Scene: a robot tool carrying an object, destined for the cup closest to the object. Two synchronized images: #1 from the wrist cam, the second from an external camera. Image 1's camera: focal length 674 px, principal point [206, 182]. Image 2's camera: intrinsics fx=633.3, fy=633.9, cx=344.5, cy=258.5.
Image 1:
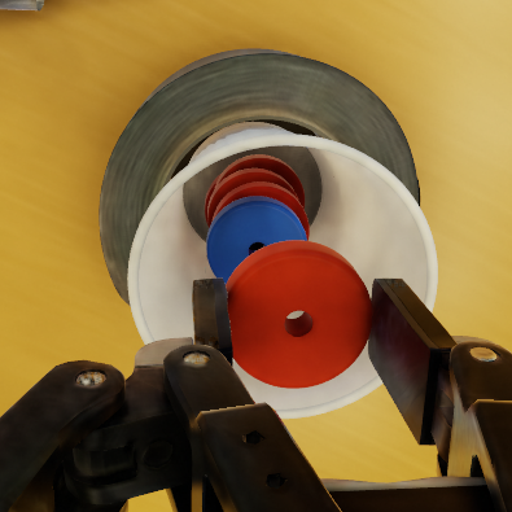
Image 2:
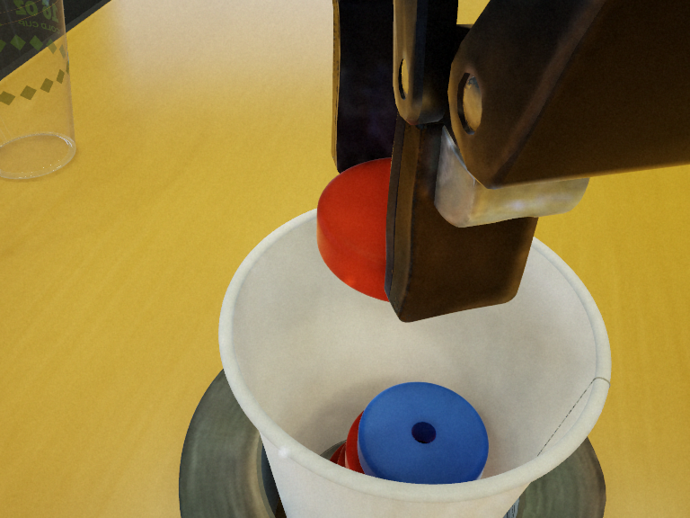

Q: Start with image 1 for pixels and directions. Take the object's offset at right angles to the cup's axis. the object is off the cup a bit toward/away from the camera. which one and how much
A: toward, 4.6 mm
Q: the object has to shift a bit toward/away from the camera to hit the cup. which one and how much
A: away, 4.6 mm
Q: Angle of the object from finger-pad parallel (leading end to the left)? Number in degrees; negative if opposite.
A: -0.3
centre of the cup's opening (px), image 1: [283, 287]
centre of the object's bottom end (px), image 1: [292, 306]
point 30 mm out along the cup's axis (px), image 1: [300, 336]
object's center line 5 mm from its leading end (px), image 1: [295, 314]
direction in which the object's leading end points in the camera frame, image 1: [-0.04, -0.26, 0.96]
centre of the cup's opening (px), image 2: [414, 311]
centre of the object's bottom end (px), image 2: [407, 244]
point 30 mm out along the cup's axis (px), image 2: [430, 208]
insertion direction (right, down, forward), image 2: [-0.03, 0.74, 0.67]
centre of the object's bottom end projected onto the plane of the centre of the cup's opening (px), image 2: [397, 317]
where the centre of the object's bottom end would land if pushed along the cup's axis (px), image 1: [280, 272]
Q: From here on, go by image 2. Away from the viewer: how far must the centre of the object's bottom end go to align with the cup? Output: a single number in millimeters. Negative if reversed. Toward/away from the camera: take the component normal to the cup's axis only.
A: 2.7
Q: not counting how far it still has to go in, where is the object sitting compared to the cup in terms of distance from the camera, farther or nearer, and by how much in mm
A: nearer, 2.7 mm
